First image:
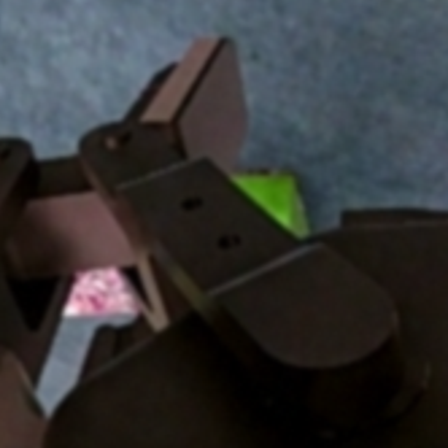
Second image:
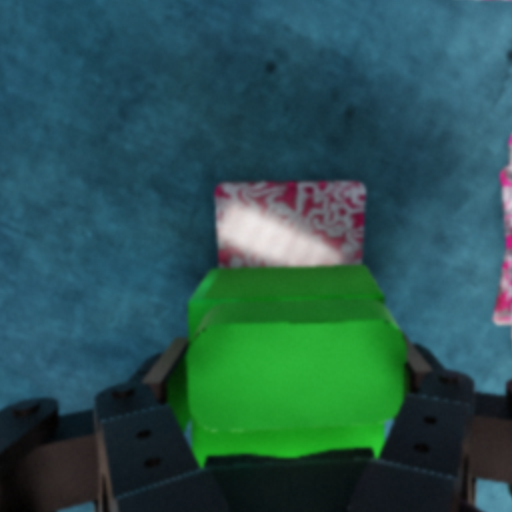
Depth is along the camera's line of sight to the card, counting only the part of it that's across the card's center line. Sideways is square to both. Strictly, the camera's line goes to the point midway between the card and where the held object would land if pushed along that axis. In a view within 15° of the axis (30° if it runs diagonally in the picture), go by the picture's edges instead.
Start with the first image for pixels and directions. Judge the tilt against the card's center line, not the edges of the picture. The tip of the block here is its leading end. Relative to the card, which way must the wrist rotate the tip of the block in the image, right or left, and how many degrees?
Right, 6 degrees

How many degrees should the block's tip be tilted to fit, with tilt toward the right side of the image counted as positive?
6°

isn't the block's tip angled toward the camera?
yes

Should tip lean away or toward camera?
away

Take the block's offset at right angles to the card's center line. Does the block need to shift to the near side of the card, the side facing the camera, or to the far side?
far

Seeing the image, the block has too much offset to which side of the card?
The left

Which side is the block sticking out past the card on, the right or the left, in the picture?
left
